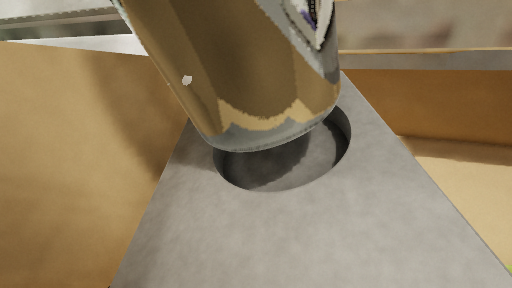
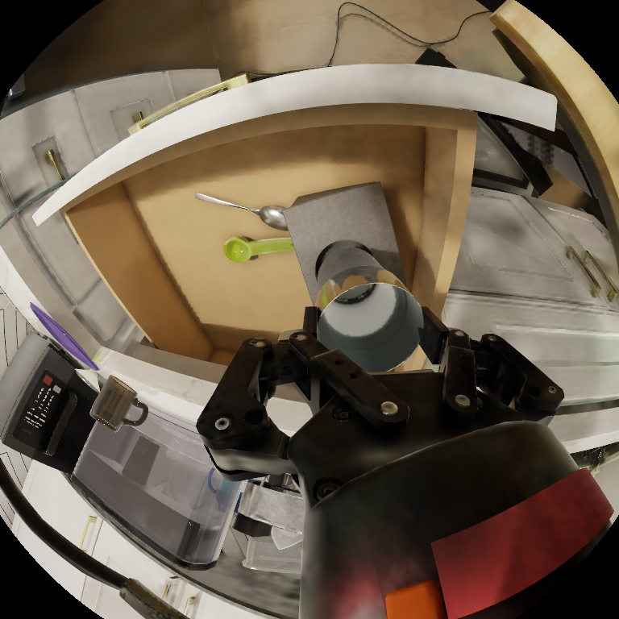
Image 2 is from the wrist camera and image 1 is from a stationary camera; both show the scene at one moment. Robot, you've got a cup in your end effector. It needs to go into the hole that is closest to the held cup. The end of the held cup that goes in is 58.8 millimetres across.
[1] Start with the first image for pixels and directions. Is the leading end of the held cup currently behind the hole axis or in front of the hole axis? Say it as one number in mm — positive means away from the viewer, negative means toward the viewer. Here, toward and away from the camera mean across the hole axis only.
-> 3.9
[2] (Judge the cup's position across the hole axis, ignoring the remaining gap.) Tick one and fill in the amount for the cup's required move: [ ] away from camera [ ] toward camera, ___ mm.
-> Toward camera, 3.9 mm
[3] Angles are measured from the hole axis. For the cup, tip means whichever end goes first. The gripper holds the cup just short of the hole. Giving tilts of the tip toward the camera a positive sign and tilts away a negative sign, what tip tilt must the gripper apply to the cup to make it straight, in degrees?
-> -10°
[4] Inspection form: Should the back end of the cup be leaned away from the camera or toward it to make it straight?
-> The back end should be leaned 10° toward the camera.
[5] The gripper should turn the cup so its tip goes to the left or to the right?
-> So the tip goes to the left.
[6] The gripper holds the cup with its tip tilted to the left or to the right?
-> The tip is tilted to the right.
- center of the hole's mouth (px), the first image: [275, 132]
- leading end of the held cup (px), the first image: [269, 116]
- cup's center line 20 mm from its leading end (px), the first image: [253, 71]
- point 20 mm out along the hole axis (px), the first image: [263, 92]
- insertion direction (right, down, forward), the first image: [0.29, 0.70, 0.66]
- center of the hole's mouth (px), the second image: [346, 271]
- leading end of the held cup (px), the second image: [348, 276]
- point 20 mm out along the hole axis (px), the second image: [347, 275]
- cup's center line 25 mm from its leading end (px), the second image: [352, 286]
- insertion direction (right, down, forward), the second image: [0.10, -0.35, 0.93]
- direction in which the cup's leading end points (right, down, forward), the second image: [-0.01, -0.47, 0.88]
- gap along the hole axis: 6.3 mm
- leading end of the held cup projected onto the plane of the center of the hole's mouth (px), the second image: [348, 274]
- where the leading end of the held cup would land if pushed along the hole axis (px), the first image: [272, 127]
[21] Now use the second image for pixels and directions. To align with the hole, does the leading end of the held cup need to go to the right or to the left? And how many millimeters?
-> 2.0 mm left
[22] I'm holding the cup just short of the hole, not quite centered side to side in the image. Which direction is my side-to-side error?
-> Rightward.
